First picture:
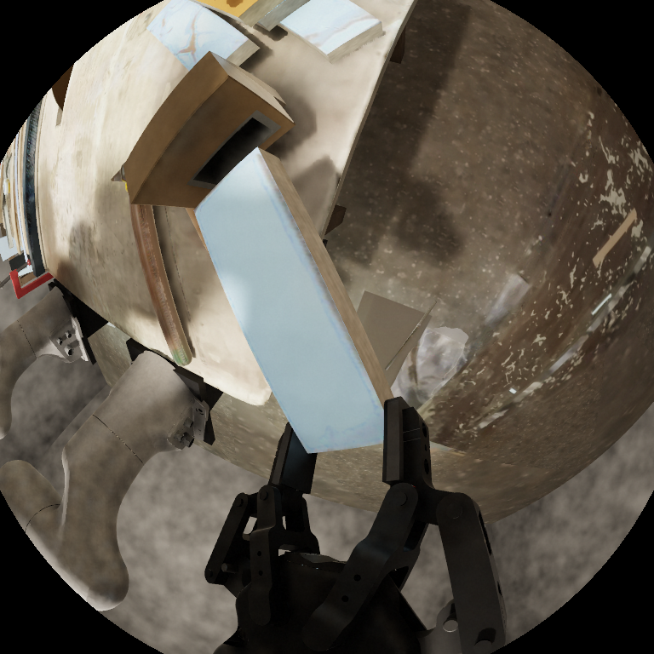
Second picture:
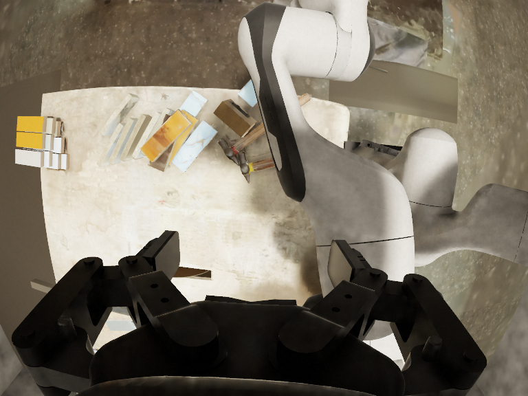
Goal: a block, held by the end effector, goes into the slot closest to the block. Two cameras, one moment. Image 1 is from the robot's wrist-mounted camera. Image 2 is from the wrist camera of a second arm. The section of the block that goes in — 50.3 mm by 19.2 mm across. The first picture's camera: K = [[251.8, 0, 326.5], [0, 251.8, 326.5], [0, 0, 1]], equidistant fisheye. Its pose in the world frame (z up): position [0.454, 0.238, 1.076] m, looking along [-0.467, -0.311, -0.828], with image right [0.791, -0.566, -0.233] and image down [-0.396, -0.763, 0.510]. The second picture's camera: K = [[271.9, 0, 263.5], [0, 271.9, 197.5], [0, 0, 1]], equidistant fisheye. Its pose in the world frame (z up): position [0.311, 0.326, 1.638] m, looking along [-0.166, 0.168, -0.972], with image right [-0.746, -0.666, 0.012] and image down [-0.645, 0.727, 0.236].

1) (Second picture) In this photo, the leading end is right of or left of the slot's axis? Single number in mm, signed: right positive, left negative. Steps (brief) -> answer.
Leading end at (245, 100), slot at (239, 109)
Gap along the axis ≈ 32.4 mm
Pushed straight in, it lands at (237, 109)
Its miss has a component of 1.1 px left
Scale that way ≈ 0.39 px/mm
Offset = 1.1 / 0.39 = 2.8 mm
Final answer: -2.8
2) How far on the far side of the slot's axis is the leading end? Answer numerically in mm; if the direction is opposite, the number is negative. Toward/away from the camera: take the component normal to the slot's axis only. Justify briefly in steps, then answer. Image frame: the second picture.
The second picture: leading end at (245, 100), slot at (239, 109)
The first picture: leading end at (234, 183), slot at (232, 154)
Let g be the gap along the axis, d the offset away from the second picture's camera, and s the offset to the right in the second picture
s ≈ -2.9 mm
In the second picture it looks 27.0 mm out along the axis: 0.96 g + 0.28 d = 27.0
In the first picture it looks -6.3 mm across the axis (right is positive): 0.58 d - 0.82 s = -6.3
Solving: g = 32.5 mm, d = -15.0 mm
Final answer: -15.0
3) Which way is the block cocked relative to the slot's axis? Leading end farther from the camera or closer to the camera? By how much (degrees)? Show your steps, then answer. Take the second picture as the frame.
If it were straight, the block would be seen about 76° from end-on
It's seen about 75° from end-on
Its tail end leans 76 - 75 = 1° closer to the camera, so its leading end points farther from the camera
Final answer: Farther, 1°
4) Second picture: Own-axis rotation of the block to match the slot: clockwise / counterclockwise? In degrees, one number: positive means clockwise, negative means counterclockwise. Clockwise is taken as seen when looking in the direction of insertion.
1
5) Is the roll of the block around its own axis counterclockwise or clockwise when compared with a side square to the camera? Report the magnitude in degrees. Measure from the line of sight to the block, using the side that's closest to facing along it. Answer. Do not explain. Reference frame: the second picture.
Clockwise, 7°
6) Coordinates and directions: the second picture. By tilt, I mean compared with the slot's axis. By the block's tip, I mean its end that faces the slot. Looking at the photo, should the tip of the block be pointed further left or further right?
It should be pointed further right.
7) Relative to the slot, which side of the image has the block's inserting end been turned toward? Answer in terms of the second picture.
Left
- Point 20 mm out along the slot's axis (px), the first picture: (243, 174)
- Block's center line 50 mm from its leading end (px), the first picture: (269, 263)
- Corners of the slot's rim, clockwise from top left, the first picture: (252, 117), (274, 131), (218, 185), (193, 179)
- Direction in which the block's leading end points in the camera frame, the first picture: [-0.43, -0.90, -0.06]
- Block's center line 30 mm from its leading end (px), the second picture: (253, 91)
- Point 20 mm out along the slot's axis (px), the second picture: (244, 103)
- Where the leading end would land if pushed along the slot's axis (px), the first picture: (216, 146)
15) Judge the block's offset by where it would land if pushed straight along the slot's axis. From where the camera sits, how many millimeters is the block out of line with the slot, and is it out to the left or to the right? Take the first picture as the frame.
6.7 mm, to the left
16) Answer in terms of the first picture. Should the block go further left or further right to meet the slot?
right
